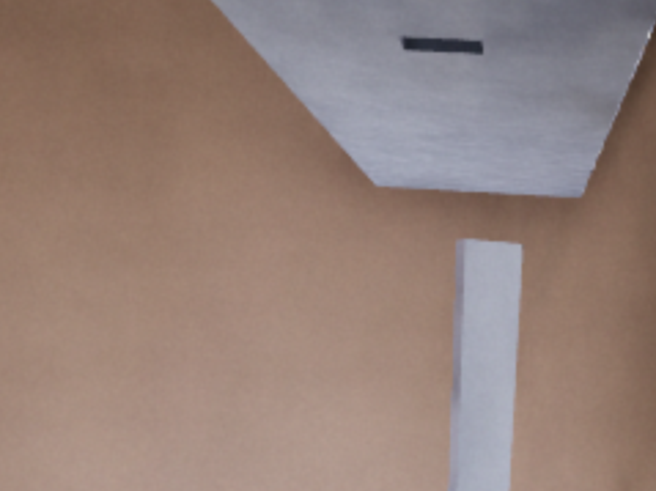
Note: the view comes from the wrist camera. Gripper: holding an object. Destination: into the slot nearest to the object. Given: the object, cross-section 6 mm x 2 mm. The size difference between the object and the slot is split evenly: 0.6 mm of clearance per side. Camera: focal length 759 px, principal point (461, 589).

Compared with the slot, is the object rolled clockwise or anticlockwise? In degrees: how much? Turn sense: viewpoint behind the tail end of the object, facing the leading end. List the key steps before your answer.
Across its leading end, its midline runs from (460, 239) to (517, 244)
Matched to the slot, that would run from (457, 241) to (521, 243)
So it's rolled about 29° clockwise
=> clockwise, 29°
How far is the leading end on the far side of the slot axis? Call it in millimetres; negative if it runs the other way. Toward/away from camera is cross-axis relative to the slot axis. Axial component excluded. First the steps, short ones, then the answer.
Leading end at (489, 242), slot at (441, 45)
Gap along the axis ≈ 15.6 mm
Pushed straight in, it lands at (503, 47)
Its miss has a component of 2.7 px nearer to the camera
Scale that way ≈ 4.23 px/mm
Offset = 2.7 / 4.23 = 0.6 mm
=> -0.6
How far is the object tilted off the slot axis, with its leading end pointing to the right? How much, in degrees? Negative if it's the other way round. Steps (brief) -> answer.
Leading end at (489, 242)
20 mm back along its center line: (480, 456)
If it were straight, that would be at (475, 456)
The difference has a component of 5.4 px to the right
At about 9.82 px/mm, that's 5.4 / 9.82 = 0.5 mm
Its tail end leans asin(0.5 / 20) = 1° that way, so its leading end points to the left
=> -1
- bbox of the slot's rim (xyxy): [398, 36, 483, 54]
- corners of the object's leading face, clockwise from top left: (456, 240), (465, 238), (522, 244), (512, 245)
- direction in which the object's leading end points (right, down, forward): [0.04, -0.95, -0.32]
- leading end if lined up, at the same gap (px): (432, 239)
